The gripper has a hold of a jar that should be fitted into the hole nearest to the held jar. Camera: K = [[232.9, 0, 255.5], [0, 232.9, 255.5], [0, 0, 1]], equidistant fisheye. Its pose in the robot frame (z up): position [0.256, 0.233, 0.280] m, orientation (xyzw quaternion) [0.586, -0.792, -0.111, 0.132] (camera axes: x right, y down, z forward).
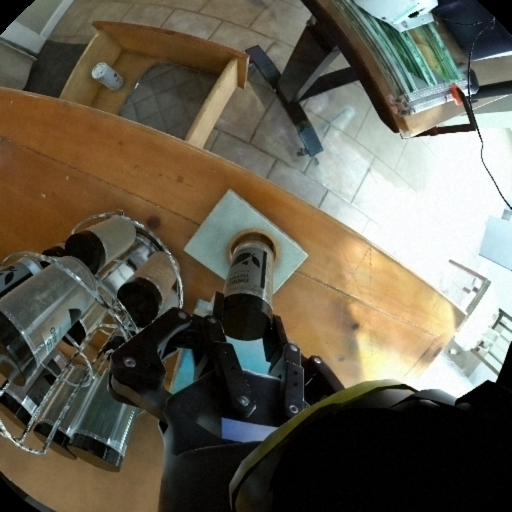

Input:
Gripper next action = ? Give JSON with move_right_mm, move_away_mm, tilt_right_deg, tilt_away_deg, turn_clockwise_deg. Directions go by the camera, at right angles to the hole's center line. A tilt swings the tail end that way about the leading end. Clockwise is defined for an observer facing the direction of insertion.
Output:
{"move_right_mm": 0.4, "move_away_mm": -0.4, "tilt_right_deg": 12, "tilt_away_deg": -14, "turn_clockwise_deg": 0}
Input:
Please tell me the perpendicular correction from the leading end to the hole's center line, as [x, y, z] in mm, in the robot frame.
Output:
[0.4, -0.4, 0.0]
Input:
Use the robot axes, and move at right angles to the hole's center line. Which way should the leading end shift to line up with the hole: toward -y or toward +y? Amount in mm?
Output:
-y, 0.4 mm
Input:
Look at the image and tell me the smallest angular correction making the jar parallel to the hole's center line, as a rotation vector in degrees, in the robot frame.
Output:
[13, 12, 0]
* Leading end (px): (253, 257)
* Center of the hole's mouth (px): (253, 254)
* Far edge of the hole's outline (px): (257, 275)
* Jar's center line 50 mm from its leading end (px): (248, 289)
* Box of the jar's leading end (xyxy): [233, 239, 273, 272]
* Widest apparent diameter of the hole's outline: 46 px
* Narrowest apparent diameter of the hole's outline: 43 px
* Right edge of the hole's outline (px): (275, 249)
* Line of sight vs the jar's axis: 36°
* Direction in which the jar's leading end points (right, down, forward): [0.08, -0.57, 0.82]
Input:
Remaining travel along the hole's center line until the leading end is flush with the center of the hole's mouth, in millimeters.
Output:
Can't tell exactly at this size: roughly 0 to 23 mm. A closer look would settle it.
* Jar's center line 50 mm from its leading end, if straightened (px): (257, 276)
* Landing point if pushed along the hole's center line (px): (252, 254)
